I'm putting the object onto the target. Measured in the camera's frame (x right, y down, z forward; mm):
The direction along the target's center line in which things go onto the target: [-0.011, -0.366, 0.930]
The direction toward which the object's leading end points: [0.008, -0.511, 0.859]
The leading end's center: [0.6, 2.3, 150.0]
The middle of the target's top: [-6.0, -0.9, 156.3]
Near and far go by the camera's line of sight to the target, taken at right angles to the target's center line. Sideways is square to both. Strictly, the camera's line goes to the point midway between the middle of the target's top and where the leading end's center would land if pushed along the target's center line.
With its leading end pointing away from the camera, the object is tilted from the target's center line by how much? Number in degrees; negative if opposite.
-9
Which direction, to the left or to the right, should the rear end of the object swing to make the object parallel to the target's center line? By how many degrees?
1° right
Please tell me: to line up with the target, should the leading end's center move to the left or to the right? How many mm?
6.5 mm left
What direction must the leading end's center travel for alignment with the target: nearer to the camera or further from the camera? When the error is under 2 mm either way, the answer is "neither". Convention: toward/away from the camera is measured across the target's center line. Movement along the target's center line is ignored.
neither
